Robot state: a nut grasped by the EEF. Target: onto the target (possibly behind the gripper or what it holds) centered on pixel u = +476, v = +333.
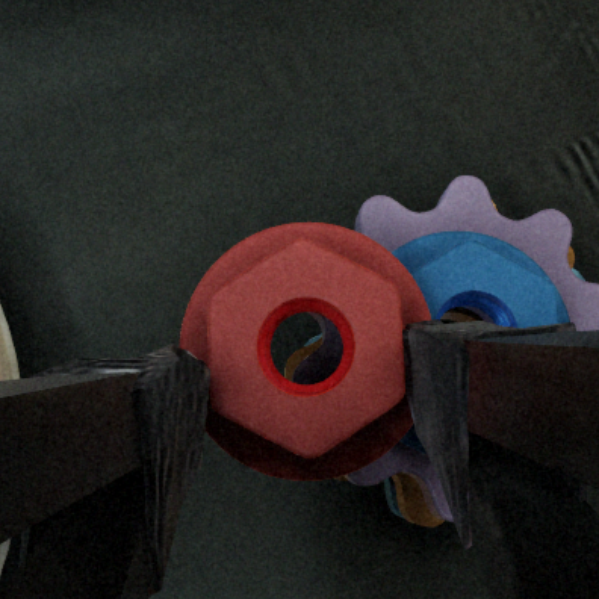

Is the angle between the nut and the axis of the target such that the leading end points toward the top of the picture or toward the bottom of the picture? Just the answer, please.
Up
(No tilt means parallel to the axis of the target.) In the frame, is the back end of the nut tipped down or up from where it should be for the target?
down
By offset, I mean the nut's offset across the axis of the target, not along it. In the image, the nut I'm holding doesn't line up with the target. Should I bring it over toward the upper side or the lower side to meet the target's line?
upper
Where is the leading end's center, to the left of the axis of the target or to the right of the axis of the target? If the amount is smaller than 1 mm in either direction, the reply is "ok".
Left
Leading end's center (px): [307, 349]
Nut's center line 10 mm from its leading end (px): [306, 347]
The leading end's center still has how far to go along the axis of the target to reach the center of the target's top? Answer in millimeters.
Hard to tell from nearly end-on: probably 0 to 6 mm. A look from the side would settle it.
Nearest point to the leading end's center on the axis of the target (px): [479, 331]
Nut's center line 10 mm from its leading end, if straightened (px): [311, 342]
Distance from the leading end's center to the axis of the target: 24.0 mm
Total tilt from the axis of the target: 5°
